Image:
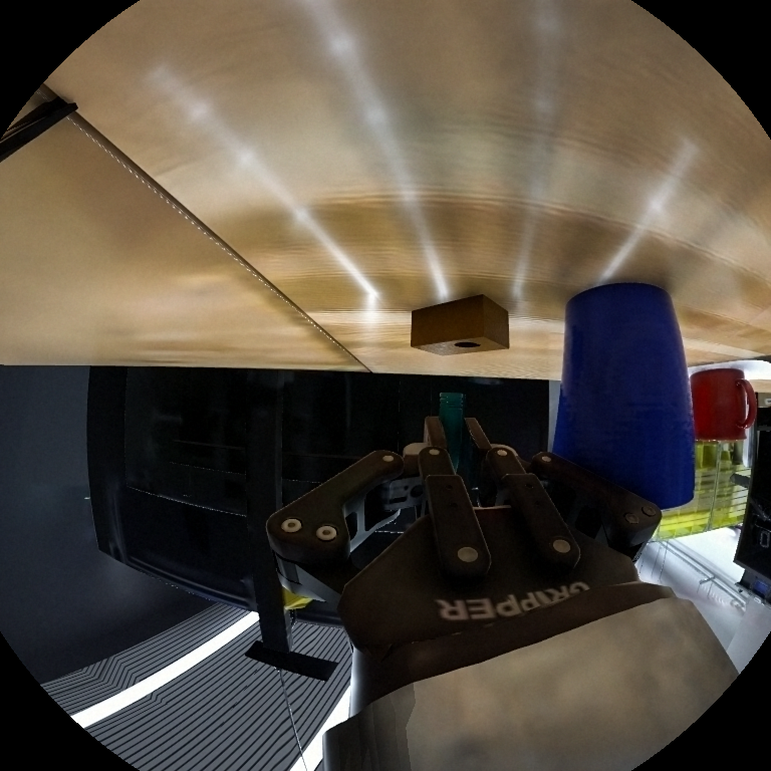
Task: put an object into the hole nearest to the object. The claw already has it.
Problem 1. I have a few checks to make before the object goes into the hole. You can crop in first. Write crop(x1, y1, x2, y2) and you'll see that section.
crop(370, 330, 560, 520)
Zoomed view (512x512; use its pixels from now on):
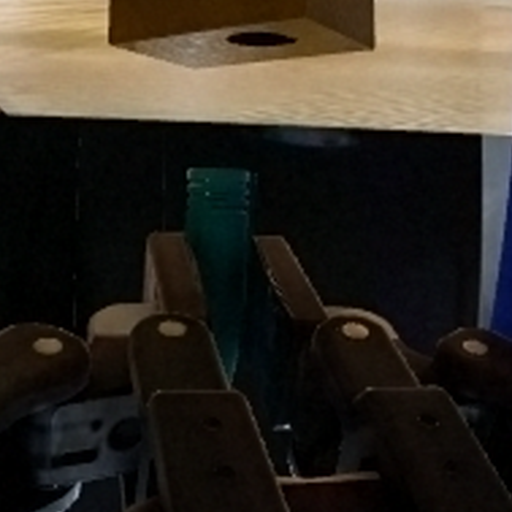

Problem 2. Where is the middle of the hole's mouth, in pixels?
(262, 39)

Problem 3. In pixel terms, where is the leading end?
(222, 168)

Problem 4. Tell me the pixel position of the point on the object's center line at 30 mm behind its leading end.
(213, 321)

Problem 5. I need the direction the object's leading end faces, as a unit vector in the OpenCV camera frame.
[0.05, -1.00, 0.03]

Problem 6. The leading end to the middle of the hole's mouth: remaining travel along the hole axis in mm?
25.8 mm

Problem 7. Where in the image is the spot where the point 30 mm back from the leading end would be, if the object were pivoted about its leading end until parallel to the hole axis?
(215, 322)

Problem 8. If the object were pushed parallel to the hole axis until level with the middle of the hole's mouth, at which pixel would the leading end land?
(225, 39)

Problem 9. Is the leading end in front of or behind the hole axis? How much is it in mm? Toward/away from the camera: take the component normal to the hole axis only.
Can't tell exactly from this view: probably between 5.0 mm in front and 6.0 mm behind. A closer look or another angle would help.
